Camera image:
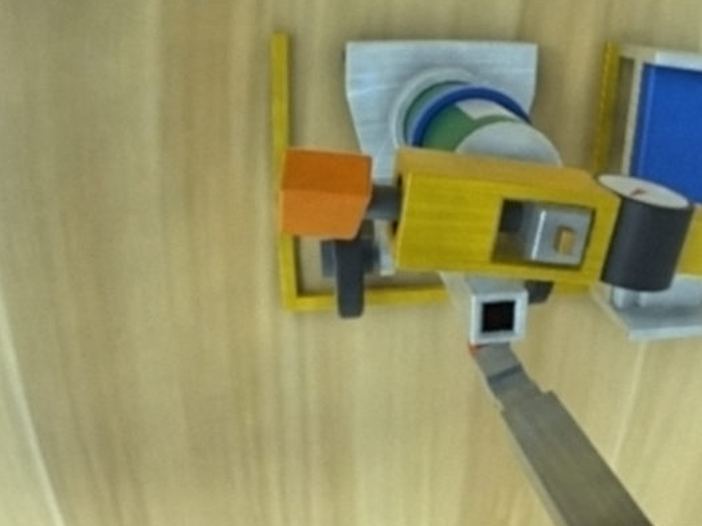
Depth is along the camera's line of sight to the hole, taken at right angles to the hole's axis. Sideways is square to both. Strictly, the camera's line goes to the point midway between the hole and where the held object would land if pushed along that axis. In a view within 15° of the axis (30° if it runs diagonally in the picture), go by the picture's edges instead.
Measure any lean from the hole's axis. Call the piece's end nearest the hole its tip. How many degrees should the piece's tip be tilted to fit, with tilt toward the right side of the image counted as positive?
4°

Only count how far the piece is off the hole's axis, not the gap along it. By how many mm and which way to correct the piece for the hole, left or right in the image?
6.9 mm right

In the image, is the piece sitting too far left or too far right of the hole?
Left

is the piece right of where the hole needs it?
no

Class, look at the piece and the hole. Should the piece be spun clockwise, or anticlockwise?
clockwise

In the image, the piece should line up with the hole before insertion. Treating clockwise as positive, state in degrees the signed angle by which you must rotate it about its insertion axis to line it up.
+17°

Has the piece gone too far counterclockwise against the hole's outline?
Yes
